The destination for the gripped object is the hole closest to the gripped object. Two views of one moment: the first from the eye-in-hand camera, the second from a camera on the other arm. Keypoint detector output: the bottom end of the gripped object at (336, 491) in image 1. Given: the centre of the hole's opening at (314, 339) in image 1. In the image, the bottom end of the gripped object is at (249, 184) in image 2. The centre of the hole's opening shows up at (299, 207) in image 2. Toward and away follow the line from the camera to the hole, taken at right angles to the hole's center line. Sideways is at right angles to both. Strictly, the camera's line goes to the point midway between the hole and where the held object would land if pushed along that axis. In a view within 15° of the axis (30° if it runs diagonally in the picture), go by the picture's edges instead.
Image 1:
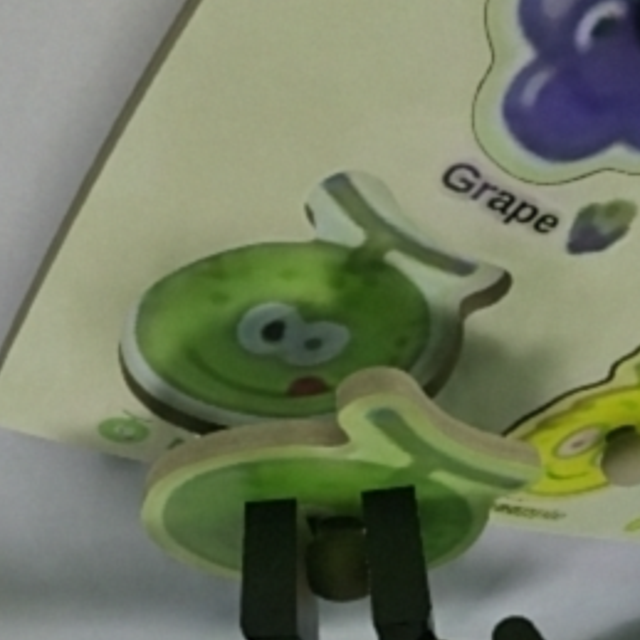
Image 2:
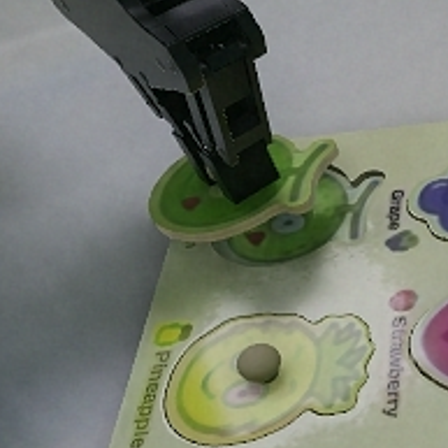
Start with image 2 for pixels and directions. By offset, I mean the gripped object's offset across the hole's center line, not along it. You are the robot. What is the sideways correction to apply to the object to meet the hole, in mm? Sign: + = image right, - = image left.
+12 mm
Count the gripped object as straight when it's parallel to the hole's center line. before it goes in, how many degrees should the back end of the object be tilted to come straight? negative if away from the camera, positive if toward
+5°
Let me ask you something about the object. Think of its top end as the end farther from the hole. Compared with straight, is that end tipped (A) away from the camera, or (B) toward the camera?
A
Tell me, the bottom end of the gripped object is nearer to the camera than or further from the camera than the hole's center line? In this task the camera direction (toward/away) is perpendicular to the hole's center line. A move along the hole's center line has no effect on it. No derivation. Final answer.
Nearer
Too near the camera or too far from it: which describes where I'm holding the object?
Too near the camera.
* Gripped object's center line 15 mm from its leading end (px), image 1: (342, 585)
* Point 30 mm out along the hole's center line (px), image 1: (341, 519)
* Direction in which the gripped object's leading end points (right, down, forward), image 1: [-0.08, -0.73, 0.68]
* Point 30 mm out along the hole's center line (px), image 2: (269, 146)
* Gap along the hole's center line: 20 mm
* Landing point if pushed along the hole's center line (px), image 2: (270, 224)
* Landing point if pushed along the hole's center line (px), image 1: (320, 383)
